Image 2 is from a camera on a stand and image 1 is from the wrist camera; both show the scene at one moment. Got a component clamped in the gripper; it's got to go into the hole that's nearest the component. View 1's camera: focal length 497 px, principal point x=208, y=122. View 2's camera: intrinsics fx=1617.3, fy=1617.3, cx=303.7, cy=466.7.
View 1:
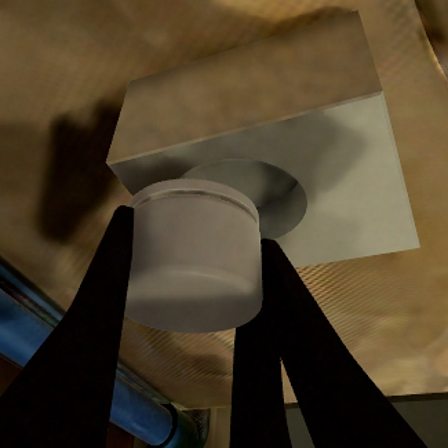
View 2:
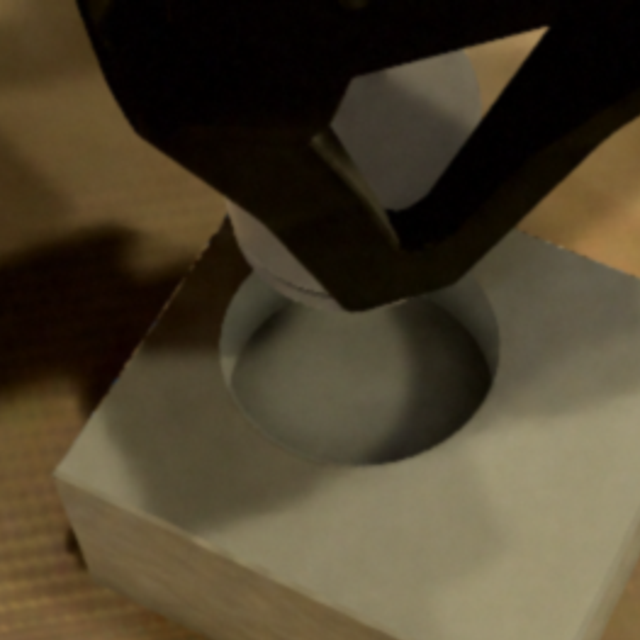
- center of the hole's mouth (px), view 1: x=237, y=205
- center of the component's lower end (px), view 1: x=192, y=216
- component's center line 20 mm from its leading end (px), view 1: x=187, y=300
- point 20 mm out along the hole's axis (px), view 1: x=236, y=275
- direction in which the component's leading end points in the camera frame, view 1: [0.04, -0.73, 0.68]
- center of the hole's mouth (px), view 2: x=359, y=342
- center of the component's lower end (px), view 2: x=354, y=205
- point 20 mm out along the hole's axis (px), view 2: x=356, y=249
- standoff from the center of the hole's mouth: 10.6 mm
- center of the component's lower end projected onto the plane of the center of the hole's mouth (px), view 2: x=355, y=254
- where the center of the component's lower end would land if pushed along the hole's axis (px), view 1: x=196, y=182

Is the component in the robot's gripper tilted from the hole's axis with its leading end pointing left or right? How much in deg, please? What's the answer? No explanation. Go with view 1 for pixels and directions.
left, 2°

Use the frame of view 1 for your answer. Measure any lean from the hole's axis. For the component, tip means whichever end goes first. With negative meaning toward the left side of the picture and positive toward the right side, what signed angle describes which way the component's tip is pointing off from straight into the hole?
-2°

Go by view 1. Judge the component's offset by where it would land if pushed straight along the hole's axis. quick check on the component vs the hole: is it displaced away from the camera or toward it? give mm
toward the camera, 8.0 mm

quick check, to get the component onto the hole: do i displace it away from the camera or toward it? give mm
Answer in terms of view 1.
away from the camera, 8.0 mm

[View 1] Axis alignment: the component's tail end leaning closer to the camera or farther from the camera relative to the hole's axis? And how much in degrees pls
farther, 5°

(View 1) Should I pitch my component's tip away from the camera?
Yes.
